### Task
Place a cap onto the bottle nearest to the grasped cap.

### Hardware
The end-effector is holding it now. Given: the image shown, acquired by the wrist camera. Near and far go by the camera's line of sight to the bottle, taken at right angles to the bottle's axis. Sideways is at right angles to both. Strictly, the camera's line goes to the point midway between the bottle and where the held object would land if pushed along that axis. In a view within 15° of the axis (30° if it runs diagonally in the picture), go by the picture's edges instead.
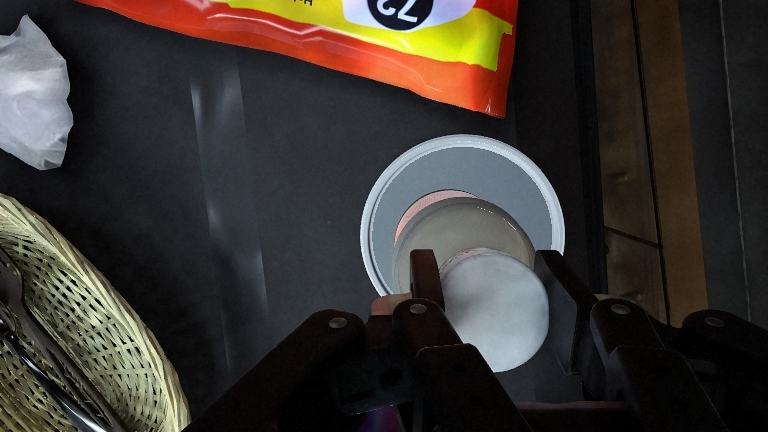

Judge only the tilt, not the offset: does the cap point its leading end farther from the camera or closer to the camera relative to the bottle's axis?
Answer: Farther

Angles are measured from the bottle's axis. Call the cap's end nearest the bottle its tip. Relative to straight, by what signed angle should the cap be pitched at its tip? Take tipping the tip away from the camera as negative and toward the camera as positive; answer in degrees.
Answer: +4°

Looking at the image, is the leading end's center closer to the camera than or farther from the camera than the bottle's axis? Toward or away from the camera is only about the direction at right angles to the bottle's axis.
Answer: Closer

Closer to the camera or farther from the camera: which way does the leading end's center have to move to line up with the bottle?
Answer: Farther

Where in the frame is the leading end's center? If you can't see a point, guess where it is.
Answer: (486, 307)

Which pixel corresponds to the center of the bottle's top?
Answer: (483, 301)

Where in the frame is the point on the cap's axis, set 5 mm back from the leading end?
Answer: (488, 310)

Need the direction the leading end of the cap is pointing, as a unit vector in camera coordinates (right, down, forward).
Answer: [0.05, -0.03, 1.00]

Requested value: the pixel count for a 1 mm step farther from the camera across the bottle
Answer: 2.9

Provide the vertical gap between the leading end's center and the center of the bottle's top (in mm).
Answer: 15.1

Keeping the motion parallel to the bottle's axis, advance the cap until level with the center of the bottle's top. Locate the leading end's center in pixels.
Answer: (479, 294)
